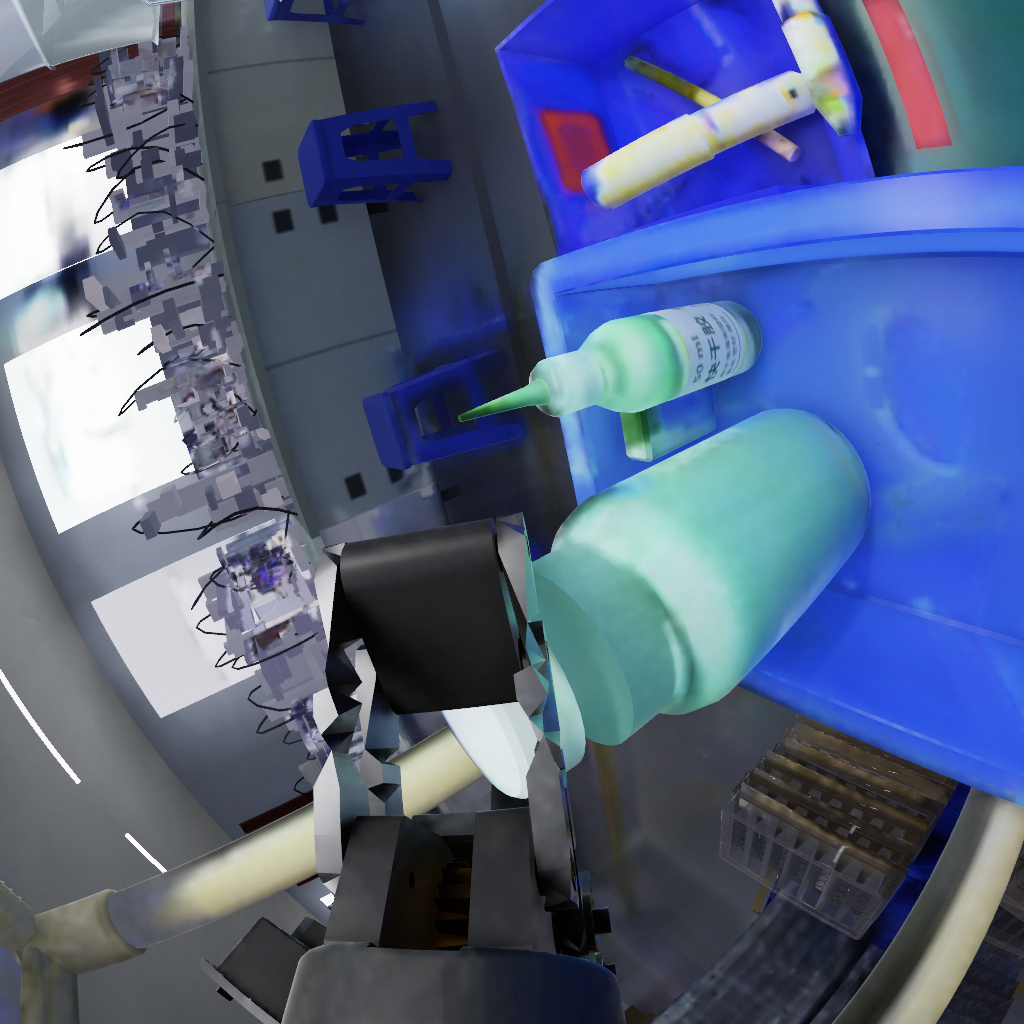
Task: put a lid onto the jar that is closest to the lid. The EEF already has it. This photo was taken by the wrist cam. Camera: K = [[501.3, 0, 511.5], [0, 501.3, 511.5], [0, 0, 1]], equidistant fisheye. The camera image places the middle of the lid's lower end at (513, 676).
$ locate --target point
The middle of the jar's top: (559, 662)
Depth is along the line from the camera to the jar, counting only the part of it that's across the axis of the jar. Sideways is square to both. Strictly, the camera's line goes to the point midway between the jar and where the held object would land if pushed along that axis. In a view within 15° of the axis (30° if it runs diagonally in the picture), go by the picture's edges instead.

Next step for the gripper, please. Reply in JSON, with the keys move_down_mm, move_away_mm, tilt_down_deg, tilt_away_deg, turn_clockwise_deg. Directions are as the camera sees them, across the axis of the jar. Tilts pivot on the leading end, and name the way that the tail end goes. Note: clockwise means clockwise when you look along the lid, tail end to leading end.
{"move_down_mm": 3.9, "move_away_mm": -9.6, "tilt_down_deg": 2, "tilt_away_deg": 1, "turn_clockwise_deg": 0}
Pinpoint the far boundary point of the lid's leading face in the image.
(488, 692)
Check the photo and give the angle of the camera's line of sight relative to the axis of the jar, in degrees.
67 degrees
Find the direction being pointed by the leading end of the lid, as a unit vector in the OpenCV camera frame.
[0.82, -0.34, 0.46]
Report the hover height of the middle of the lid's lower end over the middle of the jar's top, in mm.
11.2 mm
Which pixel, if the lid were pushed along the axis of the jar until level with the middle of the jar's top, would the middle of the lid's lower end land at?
(542, 658)
